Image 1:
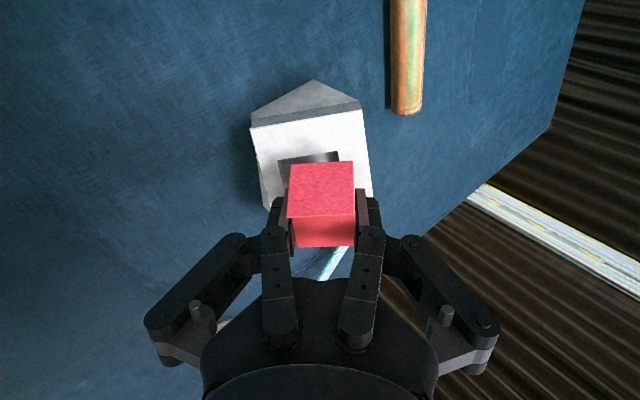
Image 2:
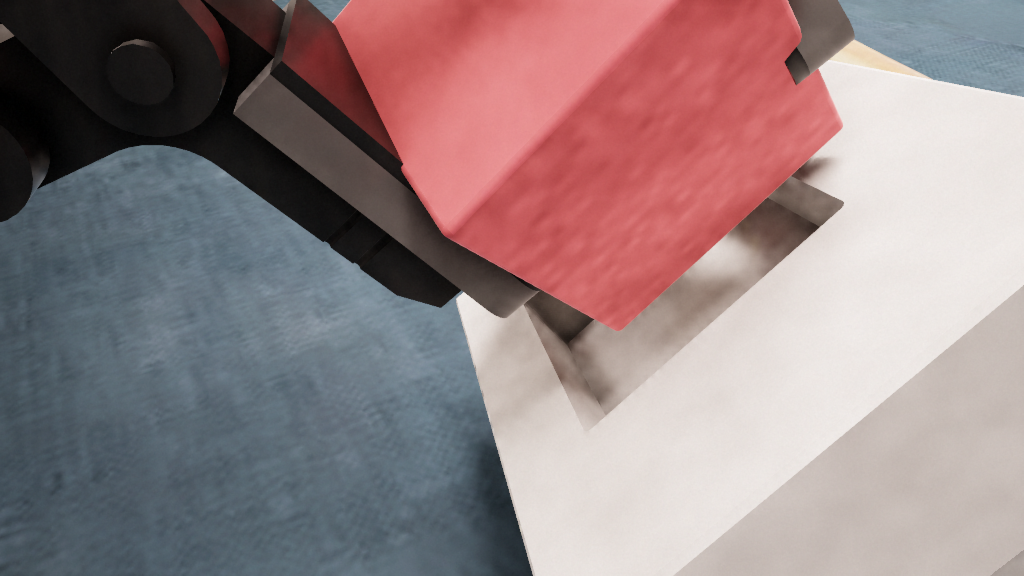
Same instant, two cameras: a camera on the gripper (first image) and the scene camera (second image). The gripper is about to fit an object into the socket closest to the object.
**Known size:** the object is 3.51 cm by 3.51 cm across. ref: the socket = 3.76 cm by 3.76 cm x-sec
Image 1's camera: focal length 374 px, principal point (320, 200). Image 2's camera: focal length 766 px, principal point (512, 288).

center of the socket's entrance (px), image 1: (312, 183)
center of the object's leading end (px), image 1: (325, 180)
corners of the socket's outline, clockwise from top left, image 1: (276, 160), (337, 150), (346, 205), (289, 213)
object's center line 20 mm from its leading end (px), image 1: (324, 209)
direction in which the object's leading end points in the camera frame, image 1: [0.03, -0.84, 0.55]
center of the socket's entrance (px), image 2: (653, 262)
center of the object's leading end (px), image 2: (643, 150)
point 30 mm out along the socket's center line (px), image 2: (499, 95)
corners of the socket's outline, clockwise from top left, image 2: (522, 302), (703, 134), (847, 203), (585, 433)
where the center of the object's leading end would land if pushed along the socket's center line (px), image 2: (689, 204)
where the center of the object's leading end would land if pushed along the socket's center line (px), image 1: (325, 173)
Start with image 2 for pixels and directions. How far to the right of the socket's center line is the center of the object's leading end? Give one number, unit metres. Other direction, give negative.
0.009
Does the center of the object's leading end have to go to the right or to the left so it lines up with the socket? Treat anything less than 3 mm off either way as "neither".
left
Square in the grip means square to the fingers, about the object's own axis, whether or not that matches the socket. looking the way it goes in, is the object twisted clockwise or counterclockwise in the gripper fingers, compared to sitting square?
counterclockwise
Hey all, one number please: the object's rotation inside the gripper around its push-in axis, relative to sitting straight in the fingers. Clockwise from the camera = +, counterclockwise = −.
-6°
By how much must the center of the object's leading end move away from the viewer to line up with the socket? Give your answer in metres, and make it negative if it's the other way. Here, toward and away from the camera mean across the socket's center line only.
-0.006
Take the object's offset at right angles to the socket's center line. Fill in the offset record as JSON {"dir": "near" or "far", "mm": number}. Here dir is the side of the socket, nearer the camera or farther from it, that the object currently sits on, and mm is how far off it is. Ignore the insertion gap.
{"dir": "far", "mm": 6}
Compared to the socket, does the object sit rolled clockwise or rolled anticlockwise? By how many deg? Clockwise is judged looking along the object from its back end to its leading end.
clockwise, 4 degrees
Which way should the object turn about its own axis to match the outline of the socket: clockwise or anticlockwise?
anticlockwise
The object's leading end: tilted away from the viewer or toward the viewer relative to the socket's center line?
away
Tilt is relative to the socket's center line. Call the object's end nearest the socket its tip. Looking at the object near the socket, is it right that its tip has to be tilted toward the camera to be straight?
Yes
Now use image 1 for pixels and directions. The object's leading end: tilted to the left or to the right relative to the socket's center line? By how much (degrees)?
left, 3 degrees
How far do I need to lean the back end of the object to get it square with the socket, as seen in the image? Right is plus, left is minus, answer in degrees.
-3°
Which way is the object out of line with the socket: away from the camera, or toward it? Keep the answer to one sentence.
It is out of line toward the camera.
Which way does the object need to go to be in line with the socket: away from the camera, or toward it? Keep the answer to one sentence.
It needs to go away from the camera.
